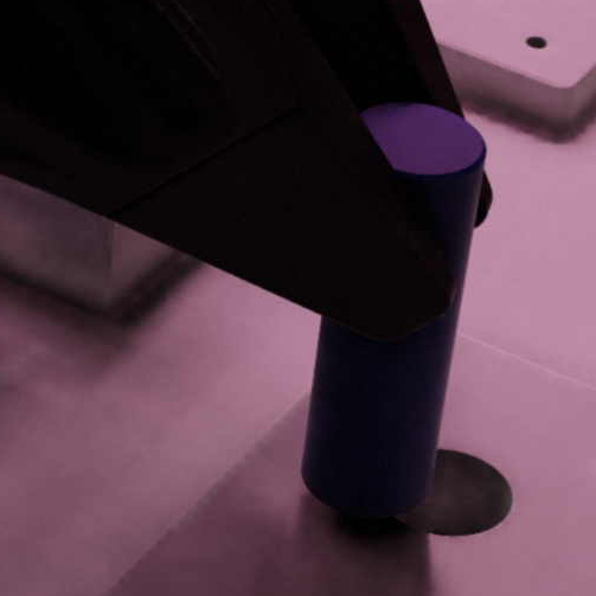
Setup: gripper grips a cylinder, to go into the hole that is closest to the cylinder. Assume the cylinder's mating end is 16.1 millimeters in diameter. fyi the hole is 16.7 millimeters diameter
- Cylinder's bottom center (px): (365,479)
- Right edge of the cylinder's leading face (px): (430,489)
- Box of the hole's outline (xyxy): [378, 449, 511, 534]
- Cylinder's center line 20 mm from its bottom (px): (386,347)
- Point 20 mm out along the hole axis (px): (464,363)
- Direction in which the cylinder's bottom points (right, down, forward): [-0.15, 0.77, 0.62]
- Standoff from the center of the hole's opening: 3.6 mm
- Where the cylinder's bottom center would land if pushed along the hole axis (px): (362,501)
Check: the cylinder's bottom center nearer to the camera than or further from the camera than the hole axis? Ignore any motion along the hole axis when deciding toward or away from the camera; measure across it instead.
Nearer
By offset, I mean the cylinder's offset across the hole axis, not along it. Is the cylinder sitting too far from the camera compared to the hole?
No
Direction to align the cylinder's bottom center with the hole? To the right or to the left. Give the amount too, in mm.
Right, 10.0 mm
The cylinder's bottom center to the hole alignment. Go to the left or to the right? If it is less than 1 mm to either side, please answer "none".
Right
